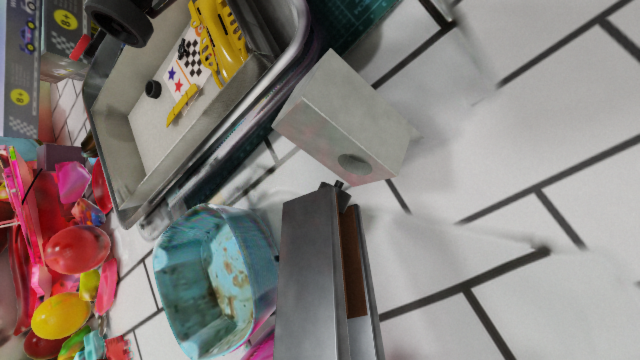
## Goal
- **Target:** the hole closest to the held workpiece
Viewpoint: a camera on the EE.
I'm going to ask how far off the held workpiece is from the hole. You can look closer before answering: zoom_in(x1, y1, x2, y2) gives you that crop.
zoom_in(300, 120, 400, 220)
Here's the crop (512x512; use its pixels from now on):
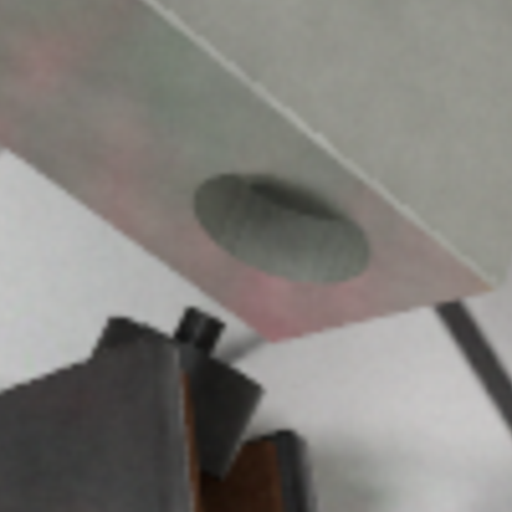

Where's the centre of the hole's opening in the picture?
(280, 231)

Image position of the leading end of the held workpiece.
(205, 316)

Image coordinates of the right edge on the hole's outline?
(368, 266)

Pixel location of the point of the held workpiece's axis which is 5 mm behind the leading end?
(182, 364)

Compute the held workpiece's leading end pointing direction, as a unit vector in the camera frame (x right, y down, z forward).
[0.45, -0.89, 0.12]

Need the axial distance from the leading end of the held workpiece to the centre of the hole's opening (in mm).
10.1

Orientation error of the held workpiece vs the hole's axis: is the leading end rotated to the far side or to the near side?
near side

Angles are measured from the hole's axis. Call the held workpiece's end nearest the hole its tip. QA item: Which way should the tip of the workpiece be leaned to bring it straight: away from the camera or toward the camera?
The tip should be leaned 17° away from the camera.

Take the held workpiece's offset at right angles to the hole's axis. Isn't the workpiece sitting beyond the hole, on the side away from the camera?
Yes

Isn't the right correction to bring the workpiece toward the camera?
Yes
